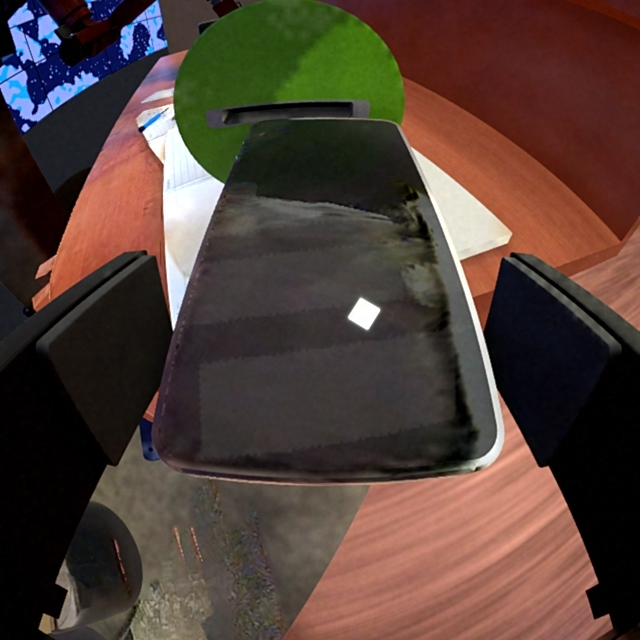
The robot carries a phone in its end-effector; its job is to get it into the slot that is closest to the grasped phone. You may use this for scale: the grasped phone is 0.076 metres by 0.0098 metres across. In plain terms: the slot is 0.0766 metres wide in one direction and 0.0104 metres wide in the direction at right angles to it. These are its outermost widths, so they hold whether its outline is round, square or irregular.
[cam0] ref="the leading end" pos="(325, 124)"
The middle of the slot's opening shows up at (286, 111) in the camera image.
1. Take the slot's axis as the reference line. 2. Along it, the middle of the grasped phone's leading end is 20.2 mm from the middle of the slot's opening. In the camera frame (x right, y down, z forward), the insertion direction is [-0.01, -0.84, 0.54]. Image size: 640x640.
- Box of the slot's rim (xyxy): [220, 101, 353, 125]
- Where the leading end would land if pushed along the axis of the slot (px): (325, 112)
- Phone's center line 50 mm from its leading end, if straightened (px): (328, 170)

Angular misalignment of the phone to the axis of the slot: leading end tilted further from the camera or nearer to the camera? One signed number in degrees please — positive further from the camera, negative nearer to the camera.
1

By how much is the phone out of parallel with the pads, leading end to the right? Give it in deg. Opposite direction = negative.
0

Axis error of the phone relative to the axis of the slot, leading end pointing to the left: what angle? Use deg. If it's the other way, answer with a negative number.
-1
